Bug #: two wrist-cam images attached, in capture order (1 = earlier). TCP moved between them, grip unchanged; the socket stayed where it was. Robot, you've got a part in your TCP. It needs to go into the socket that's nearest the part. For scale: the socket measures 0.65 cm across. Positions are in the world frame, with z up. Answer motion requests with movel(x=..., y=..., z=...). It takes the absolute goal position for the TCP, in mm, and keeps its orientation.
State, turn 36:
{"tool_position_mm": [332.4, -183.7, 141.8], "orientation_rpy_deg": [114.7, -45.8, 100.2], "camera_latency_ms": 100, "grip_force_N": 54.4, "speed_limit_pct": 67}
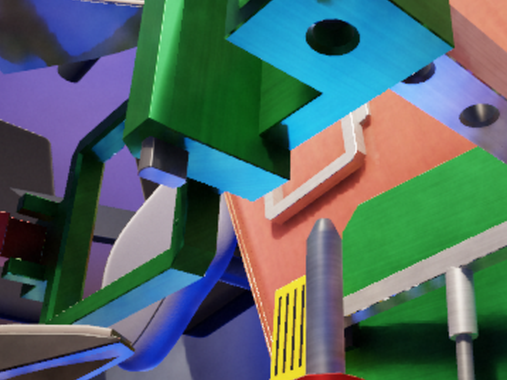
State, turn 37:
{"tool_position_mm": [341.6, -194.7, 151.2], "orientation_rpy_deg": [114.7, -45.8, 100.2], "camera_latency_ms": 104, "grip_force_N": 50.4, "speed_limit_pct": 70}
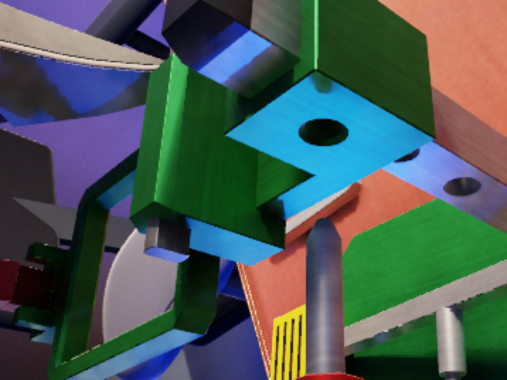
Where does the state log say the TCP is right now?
[341.6, -194.7, 151.2]
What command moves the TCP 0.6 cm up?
movel(x=341.6, y=-194.7, z=157.2)
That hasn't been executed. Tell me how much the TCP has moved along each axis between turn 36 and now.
[9.2, -11.0, 9.4]
